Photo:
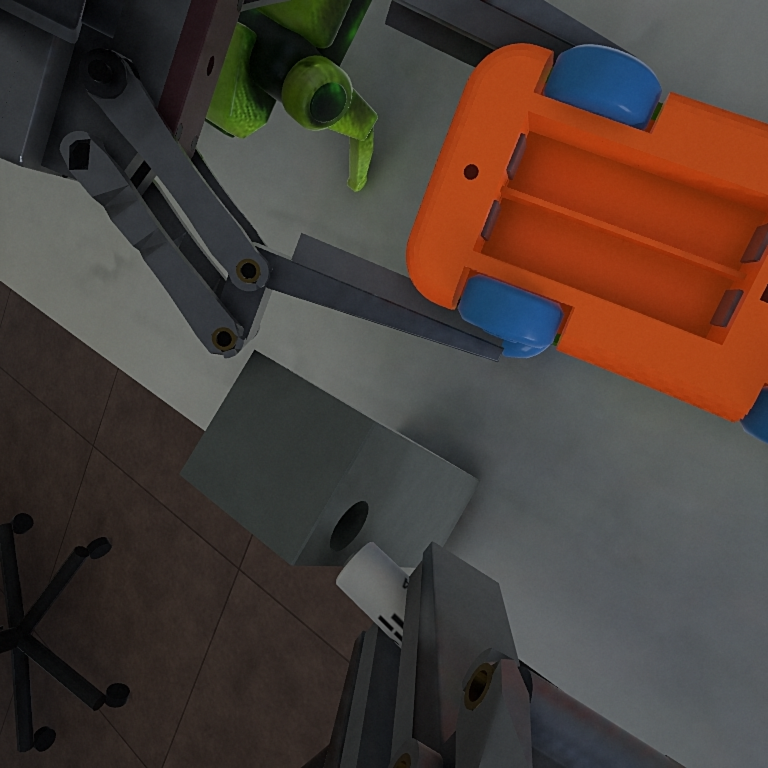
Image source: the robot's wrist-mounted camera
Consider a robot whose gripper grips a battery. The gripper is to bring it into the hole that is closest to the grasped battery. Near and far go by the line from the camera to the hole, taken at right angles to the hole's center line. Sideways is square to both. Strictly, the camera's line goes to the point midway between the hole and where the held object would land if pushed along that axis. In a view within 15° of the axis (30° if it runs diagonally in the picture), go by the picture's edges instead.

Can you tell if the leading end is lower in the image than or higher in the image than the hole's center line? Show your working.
Leading end at (350, 558), hole at (349, 526)
Gap along the axis ≈ 3.6 mm
Pushed straight in, it lands at (340, 550)
Its miss has a component of 25.3 px down in the image
Scale that way ≈ 3.94 px/mm
Offset = 25.3 / 3.94 = 6.4 mm
Answer: lower
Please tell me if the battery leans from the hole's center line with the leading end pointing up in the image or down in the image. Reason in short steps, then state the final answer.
Leading end at (350, 558)
10 mm back along its center line: (378, 585)
If it were straight, that would be at (379, 580)
The difference has a component of 5.0 px down in the image
At about 4.08 px/mm, that's 5.0 / 4.08 = 1.2 mm
Its back end leans asin(1.2 / 10) = 7° that way, so its leading end points up in the image
Answer: up
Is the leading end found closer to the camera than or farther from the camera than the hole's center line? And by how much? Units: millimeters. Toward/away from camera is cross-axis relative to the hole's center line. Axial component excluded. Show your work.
Leading end at (350, 558), hole at (349, 526)
Gap along the axis ≈ 3.6 mm
Pushed straight in, it lands at (340, 550)
Its miss has a component of 5.9 px farther from the camera
Scale that way ≈ 1.52 px/mm
Offset = 5.9 / 1.52 = 3.9 mm
Answer: 3.9 mm farther
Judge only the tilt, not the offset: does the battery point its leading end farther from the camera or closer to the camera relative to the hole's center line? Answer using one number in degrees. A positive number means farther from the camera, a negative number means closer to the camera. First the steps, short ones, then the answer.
Leading end at (350, 558)
10 mm back along its center line: (378, 585)
If it were straight, that would be at (379, 580)
The difference has a component of 3.0 px farther from the camera
At about 1.26 px/mm, that's 3.0 / 1.26 = 2.4 mm
Its back end leans asin(2.4 / 10) = 14° that way, so its leading end points closer to the camera
Answer: -14
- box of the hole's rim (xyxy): [329, 500, 368, 551]
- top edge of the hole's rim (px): (366, 502)
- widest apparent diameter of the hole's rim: 59 px
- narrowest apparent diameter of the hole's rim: 23 px
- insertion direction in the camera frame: [-0.77, -0.43, 0.47]
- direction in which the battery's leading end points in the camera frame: [-0.74, -0.61, 0.28]
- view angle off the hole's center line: 66 degrees
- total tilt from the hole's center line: 15 degrees
